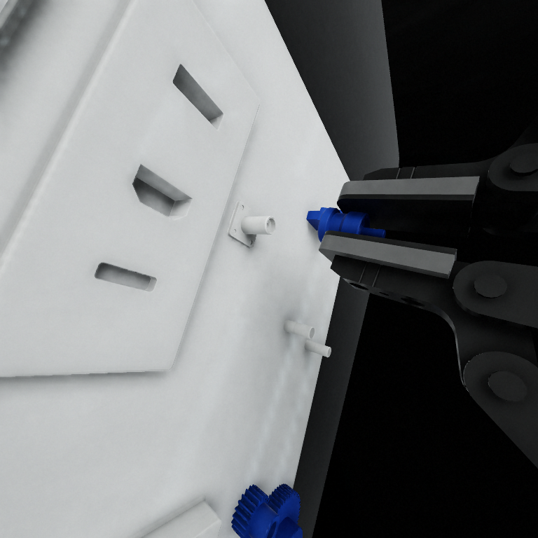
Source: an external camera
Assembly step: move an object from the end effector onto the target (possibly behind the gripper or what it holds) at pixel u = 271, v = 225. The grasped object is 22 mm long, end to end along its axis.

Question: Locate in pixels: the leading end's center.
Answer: [326, 225]
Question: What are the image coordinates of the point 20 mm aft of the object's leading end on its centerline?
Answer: [379, 234]
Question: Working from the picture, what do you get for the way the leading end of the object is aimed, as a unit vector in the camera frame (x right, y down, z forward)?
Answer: [-0.78, -0.25, 0.58]
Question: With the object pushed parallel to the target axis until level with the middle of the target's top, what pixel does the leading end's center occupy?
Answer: [274, 225]
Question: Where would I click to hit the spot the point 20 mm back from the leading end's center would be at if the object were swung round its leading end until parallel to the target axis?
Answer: [381, 225]
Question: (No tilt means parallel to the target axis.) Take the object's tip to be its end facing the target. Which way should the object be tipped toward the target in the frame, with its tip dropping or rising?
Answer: dropping
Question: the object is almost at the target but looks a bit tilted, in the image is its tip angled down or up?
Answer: its tip is angled up.
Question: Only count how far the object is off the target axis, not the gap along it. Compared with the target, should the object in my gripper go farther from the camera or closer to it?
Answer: It should go closer to the camera.
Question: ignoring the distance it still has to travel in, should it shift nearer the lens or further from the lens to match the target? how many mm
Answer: nearer the lens, 2.1 mm
